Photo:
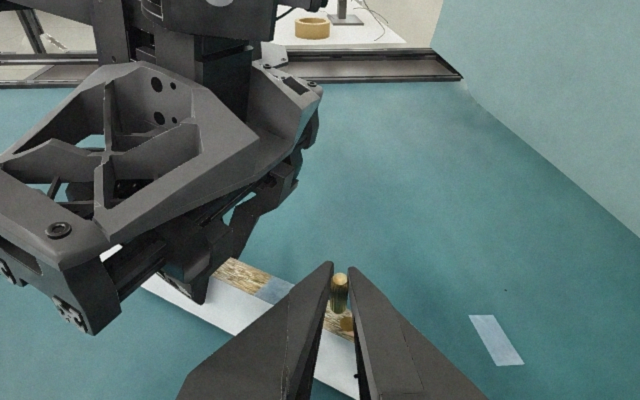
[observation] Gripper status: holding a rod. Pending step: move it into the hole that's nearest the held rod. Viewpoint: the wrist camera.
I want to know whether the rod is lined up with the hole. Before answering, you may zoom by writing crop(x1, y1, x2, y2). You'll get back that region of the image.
crop(290, 240, 400, 350)
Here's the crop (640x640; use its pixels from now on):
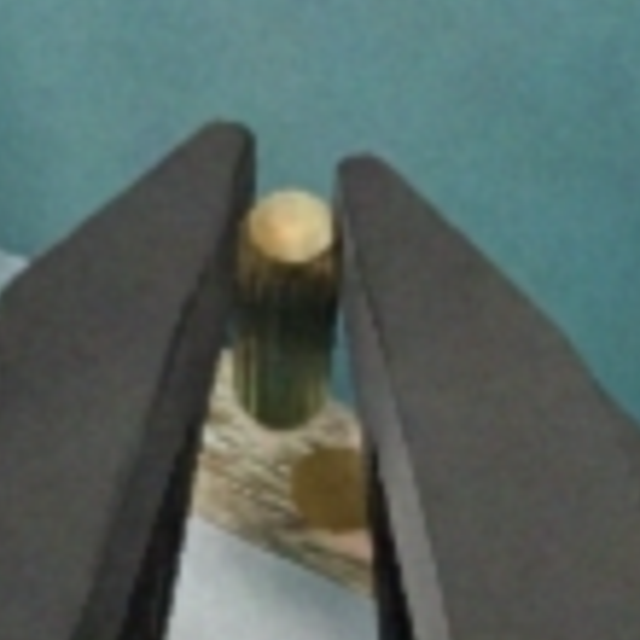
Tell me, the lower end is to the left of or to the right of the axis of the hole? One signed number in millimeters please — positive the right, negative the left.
-5.5
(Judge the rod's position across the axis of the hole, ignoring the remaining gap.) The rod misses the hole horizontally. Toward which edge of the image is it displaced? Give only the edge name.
left
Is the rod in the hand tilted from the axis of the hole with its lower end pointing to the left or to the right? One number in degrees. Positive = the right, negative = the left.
1
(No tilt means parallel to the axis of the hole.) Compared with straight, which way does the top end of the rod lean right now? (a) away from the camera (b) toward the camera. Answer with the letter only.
b
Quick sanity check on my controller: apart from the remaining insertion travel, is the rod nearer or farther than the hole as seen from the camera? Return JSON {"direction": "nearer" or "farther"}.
{"direction": "farther"}
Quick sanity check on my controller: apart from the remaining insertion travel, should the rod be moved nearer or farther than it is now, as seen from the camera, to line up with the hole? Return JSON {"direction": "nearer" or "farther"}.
{"direction": "nearer"}
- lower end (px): (280, 398)
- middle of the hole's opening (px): (338, 489)
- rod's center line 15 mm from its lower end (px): (286, 297)
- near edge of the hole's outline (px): (333, 533)
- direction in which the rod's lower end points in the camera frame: [0.00, 0.73, 0.69]
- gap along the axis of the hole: 8.7 mm
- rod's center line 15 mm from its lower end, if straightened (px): (292, 280)
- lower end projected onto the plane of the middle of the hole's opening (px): (273, 461)
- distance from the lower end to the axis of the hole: 5.8 mm
